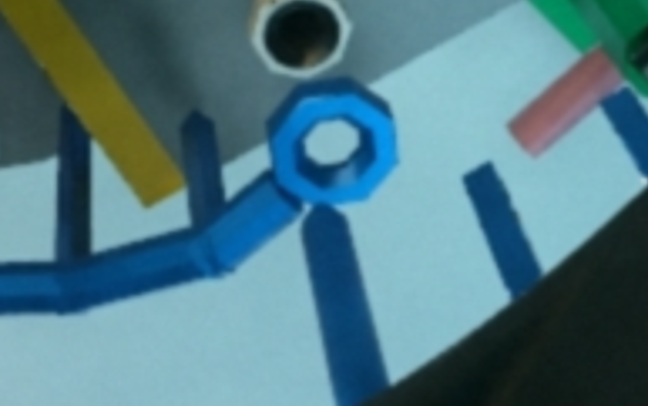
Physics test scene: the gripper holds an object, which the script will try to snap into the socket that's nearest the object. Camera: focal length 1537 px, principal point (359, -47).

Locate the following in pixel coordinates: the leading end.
(320, 211)
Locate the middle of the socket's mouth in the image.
(334, 151)
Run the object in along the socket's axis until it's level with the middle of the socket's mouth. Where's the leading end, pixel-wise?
(313, 182)
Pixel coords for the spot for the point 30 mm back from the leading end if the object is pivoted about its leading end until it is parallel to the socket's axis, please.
(359, 362)
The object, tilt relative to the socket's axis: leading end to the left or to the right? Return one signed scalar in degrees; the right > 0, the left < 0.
1
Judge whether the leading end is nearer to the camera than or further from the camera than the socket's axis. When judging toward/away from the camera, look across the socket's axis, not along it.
further
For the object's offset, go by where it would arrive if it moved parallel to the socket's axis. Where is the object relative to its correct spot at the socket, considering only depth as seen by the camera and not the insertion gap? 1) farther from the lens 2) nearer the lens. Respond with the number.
1
